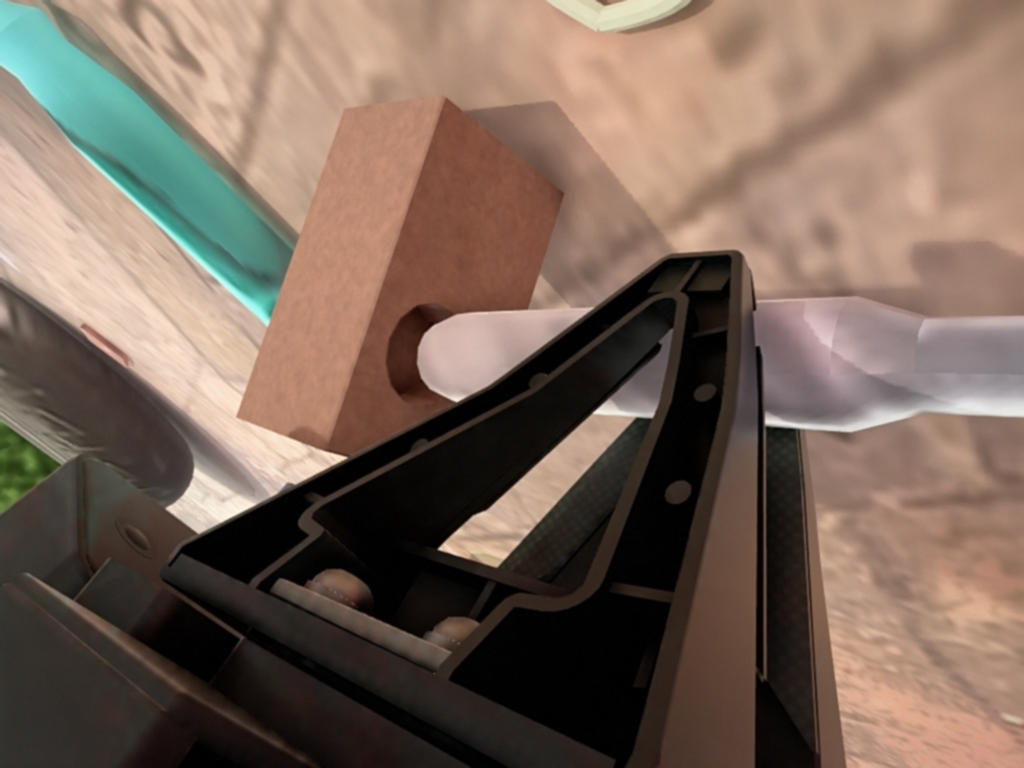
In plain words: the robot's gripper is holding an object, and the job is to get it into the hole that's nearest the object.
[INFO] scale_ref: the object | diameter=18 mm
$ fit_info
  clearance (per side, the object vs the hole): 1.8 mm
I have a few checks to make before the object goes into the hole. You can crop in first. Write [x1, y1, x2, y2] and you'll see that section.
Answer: [340, 270, 520, 450]
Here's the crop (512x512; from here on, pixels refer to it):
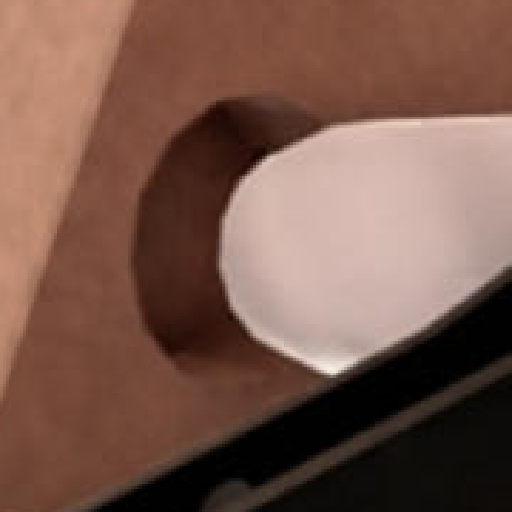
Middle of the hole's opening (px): (248, 241)
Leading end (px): (293, 251)
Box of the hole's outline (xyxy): [131, 93, 355, 387]
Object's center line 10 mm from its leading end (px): (396, 252)
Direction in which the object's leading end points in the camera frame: [-0.75, -0.03, 0.66]
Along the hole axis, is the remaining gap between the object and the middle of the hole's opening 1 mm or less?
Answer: No
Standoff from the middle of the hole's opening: 5 mm
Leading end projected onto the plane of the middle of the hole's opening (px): (243, 241)
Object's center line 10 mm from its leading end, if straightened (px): (393, 271)
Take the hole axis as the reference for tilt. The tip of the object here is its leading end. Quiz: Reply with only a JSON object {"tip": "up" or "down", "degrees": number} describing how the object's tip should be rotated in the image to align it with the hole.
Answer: {"tip": "up", "degrees": 7}
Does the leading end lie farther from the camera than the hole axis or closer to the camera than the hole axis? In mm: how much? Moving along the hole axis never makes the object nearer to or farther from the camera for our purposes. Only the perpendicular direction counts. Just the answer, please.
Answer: 1 mm closer
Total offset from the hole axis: 1 mm
